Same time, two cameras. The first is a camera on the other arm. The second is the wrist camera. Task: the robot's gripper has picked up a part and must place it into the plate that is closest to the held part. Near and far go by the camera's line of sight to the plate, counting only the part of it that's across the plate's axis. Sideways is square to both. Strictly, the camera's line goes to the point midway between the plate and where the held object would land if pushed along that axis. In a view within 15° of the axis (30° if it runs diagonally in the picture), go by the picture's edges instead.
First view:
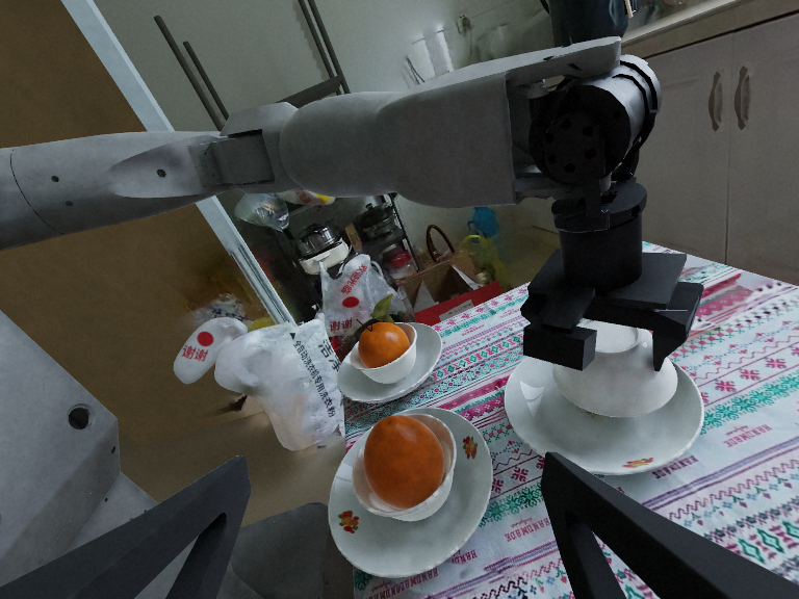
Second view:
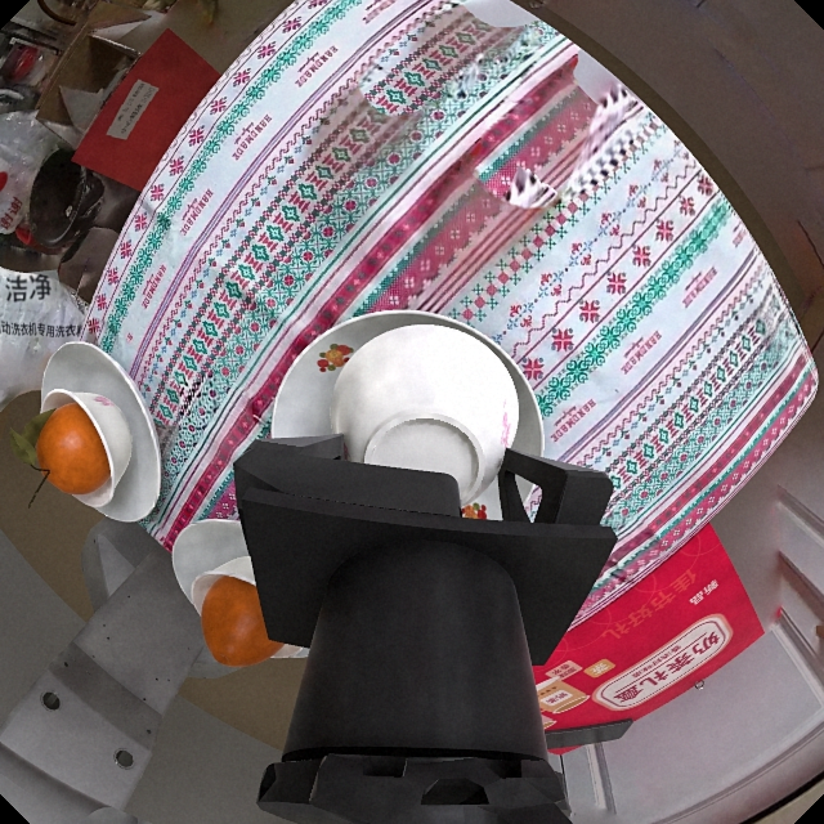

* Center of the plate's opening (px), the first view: (590,392)
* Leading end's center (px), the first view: (610,372)
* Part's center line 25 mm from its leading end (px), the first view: (609,355)
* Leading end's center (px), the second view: (424,418)
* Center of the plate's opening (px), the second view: (402,455)
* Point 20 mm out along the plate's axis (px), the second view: (398,470)
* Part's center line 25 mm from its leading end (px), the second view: (424,437)
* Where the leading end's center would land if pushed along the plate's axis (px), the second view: (425,415)
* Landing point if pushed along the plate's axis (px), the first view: (610,376)
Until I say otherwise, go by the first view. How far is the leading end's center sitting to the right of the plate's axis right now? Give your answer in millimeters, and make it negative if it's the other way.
20.7
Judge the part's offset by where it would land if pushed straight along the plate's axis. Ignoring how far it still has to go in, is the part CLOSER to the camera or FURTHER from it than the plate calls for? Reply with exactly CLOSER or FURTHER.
FURTHER
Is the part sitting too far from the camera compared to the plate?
Yes
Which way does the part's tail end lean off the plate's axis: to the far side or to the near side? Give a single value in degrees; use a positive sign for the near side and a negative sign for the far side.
3.8
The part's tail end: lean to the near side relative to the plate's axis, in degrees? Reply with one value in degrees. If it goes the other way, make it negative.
3.8
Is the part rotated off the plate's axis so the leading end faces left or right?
Left
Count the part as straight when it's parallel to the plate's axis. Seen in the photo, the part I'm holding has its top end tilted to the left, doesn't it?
No
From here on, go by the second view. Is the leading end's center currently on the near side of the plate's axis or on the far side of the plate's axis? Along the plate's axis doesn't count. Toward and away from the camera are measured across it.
Near side
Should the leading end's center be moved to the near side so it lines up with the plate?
No
